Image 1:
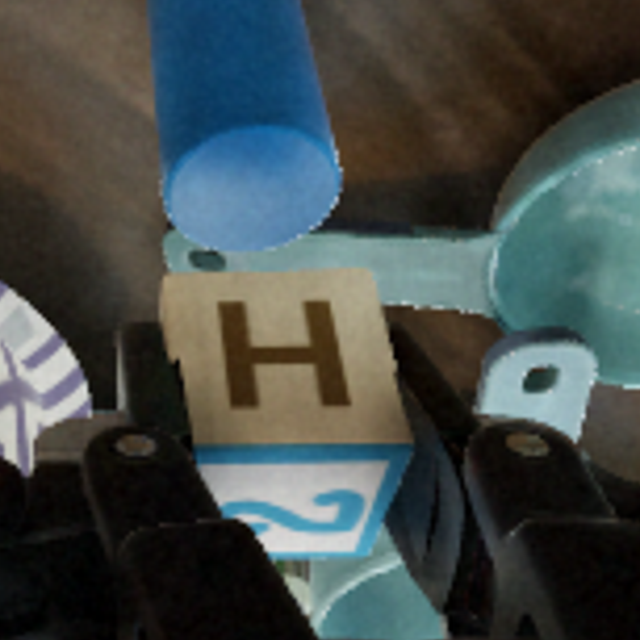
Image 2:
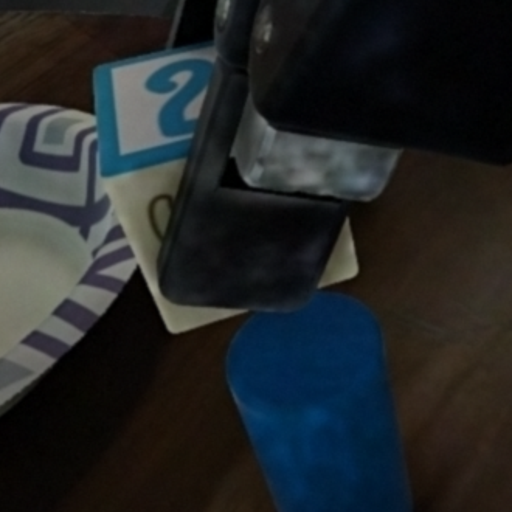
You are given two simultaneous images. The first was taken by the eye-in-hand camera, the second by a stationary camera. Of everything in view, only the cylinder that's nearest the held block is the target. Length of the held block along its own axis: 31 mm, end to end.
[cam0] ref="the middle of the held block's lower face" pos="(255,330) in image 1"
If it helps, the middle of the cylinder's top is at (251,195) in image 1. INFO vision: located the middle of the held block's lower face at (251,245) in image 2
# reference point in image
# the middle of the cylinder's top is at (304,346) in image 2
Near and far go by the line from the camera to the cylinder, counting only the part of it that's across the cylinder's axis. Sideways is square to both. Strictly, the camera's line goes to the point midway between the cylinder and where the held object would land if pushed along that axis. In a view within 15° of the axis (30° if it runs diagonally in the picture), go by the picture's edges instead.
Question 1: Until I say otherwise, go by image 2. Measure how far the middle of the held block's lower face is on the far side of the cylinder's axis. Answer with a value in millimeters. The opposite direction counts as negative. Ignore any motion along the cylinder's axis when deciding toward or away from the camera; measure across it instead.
2.0

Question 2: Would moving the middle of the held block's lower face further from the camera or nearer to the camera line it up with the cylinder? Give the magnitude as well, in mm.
nearer, 2.0 mm

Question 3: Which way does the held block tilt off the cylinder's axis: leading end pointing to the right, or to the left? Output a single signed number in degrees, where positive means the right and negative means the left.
0.7

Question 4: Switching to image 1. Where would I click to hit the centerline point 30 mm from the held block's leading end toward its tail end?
(280,503)

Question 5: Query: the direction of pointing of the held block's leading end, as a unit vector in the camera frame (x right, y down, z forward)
[-0.01, -0.78, 0.63]

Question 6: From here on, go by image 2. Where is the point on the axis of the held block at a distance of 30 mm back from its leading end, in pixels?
(202,94)

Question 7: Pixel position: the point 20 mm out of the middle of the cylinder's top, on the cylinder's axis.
(282,270)

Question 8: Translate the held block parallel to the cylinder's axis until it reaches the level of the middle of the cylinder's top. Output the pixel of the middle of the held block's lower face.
(281,345)

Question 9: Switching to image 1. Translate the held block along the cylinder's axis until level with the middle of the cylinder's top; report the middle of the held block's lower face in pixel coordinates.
(237,211)
